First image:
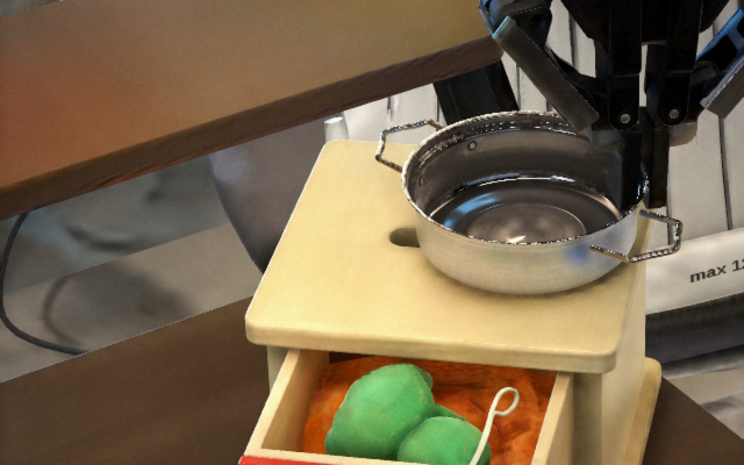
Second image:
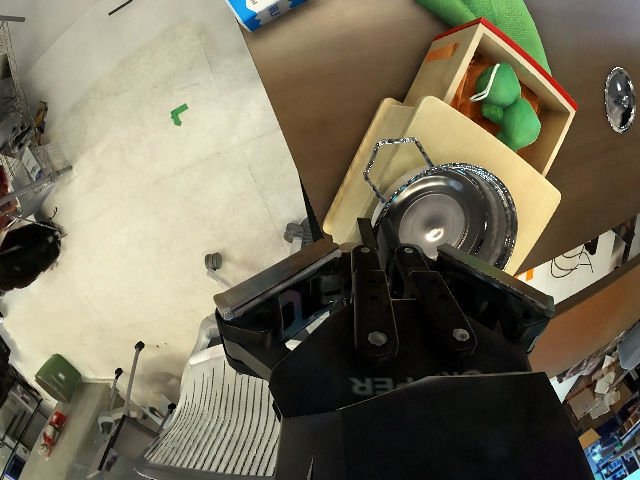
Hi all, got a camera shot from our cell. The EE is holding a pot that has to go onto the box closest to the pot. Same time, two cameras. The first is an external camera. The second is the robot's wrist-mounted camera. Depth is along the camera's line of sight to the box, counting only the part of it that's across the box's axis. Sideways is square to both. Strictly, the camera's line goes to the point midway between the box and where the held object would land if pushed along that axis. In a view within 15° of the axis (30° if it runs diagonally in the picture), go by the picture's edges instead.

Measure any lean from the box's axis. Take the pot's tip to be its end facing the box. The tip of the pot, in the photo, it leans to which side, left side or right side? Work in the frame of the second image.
left

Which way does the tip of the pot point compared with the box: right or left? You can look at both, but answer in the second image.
Left

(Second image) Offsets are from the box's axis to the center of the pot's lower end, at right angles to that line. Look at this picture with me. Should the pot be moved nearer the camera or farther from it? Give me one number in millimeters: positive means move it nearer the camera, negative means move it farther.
-25 mm

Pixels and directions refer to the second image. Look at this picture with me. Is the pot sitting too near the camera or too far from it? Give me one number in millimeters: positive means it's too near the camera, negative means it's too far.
+25 mm

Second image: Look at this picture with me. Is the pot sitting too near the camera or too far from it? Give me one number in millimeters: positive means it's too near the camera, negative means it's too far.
+25 mm

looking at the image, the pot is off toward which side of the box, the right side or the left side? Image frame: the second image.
the left side
